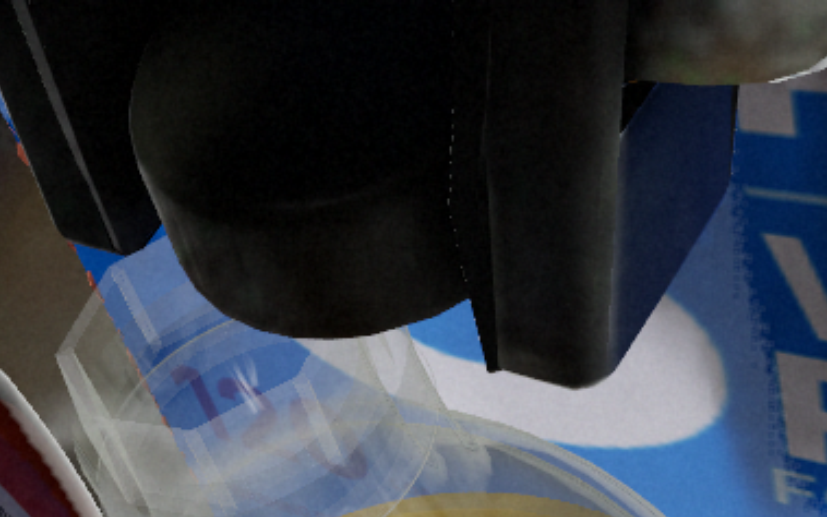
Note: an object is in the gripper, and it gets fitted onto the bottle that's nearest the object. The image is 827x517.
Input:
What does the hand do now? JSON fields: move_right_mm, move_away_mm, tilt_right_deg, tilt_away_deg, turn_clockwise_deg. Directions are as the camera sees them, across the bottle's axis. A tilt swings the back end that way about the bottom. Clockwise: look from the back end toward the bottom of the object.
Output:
{"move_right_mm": -15.2, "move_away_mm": -2.8, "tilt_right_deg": -1, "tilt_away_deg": 7, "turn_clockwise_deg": 0}
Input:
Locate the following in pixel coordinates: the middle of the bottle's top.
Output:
(201,319)
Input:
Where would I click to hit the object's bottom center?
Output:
(370,170)
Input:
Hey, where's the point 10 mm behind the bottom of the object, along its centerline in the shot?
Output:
(341,74)
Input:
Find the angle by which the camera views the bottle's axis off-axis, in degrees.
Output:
48 deg
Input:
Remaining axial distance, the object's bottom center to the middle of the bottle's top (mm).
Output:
3.9 mm
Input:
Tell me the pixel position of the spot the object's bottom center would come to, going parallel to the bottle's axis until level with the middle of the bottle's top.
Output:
(383,208)
